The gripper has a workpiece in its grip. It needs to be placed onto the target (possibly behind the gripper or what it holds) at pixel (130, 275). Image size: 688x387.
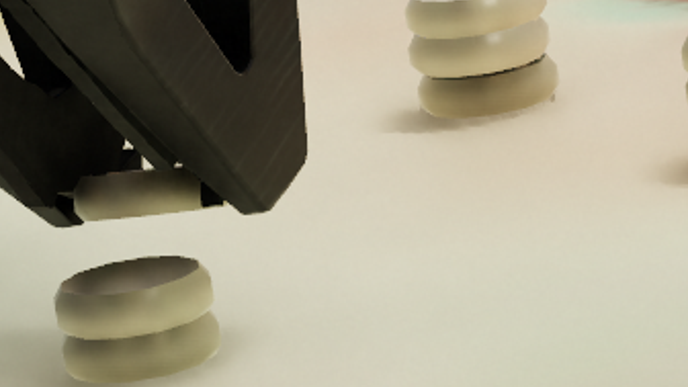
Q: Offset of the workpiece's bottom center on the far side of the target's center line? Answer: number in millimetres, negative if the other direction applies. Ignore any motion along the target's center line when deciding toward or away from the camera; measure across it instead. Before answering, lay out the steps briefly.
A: Bottom at (156, 213), target at (130, 275)
Gap along the axis ≈ 4.4 mm
Pushed straight on, it lands at (163, 255)
Its miss has a component of 14.5 px away from the camera
Scale that way ≈ 2.26 px/mm
Offset = 14.5 / 2.26 = 6.4 mm
=> 6.4

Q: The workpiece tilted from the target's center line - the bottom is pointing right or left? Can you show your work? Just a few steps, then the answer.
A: Bottom at (156, 213)
10 mm back along its center line: (145, 114)
If it were straight, that would be at (140, 117)
The difference has a component of 5.8 px right
At about 9.94 px/mm, that's 5.8 / 9.94 = 0.6 mm
Its upper end leans asin(0.6 / 10) = 3° that way, so its bottom points left
=> Left

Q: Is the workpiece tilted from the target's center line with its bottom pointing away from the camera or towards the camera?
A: Towards

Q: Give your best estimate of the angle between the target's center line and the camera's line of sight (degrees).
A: 77

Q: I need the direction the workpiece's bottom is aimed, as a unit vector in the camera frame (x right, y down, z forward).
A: [0.11, 0.99, 0.04]
